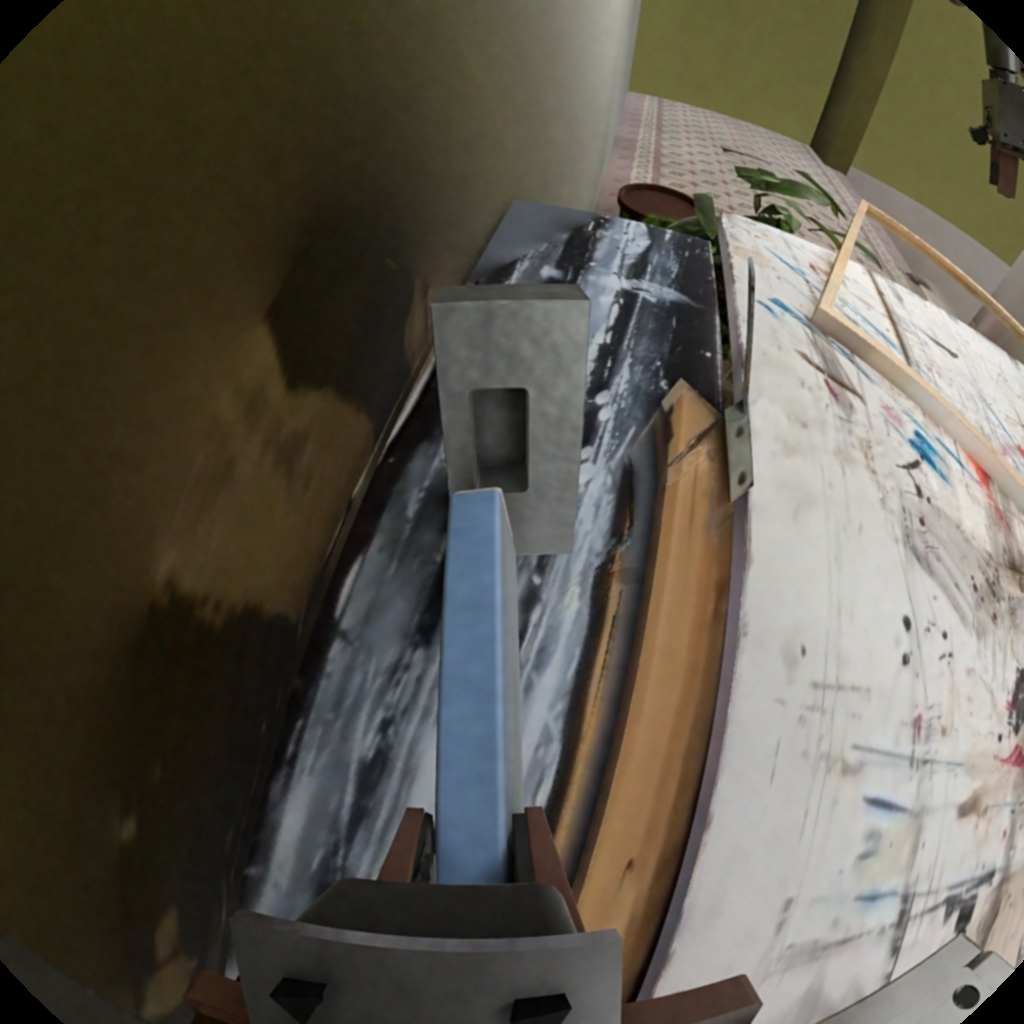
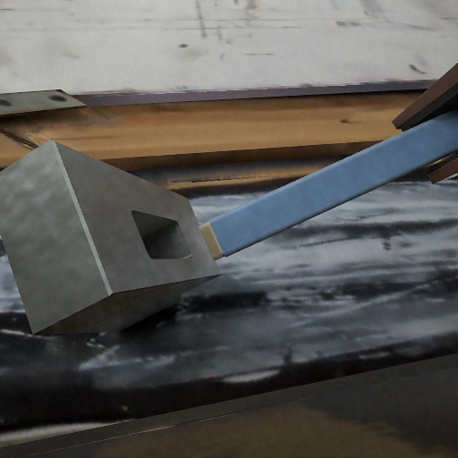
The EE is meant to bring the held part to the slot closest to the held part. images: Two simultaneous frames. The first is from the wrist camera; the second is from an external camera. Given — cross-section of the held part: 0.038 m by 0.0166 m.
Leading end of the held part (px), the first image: (485, 515)
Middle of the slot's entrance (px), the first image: (500, 443)
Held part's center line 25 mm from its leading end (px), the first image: (484, 578)
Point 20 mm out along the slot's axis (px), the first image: (500, 478)
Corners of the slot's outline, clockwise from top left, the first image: (468, 389), (529, 387), (528, 492), (475, 493)
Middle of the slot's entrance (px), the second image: (165, 237)
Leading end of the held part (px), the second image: (208, 244)
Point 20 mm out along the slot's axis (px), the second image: (209, 213)
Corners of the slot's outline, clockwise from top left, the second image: (129, 209), (177, 220), (193, 258), (150, 259)
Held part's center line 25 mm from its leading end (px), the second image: (258, 221)
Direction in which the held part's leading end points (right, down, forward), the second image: [-0.91, 0.41, -0.03]
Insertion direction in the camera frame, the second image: [-0.87, 0.45, 0.20]
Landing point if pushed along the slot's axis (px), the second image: (193, 251)
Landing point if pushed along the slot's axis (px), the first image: (485, 502)

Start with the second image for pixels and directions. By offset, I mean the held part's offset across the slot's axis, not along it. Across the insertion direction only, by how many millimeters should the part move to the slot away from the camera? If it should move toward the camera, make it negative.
-22.3 mm

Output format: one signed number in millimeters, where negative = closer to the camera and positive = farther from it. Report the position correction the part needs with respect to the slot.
-22.3

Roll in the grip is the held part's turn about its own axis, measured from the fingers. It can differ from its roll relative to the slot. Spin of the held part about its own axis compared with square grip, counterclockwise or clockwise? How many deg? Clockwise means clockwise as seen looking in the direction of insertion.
9° counterclockwise

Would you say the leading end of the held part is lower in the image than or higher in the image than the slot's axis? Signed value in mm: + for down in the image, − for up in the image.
10.9

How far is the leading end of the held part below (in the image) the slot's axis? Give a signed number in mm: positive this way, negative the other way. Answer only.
10.9

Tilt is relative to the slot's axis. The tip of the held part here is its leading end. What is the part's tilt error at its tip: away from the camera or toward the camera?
The tip is off by 13° toward the camera.

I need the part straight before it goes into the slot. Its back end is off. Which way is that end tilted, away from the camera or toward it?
Away from the camera.

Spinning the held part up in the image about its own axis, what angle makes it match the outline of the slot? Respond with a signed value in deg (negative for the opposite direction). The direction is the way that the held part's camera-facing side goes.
7

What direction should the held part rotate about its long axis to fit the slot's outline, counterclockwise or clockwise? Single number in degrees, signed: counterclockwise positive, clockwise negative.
-7

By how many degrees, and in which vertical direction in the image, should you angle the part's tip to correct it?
3° down

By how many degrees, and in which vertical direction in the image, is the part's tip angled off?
3° up

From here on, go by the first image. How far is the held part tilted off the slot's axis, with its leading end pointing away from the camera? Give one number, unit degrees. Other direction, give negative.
-13
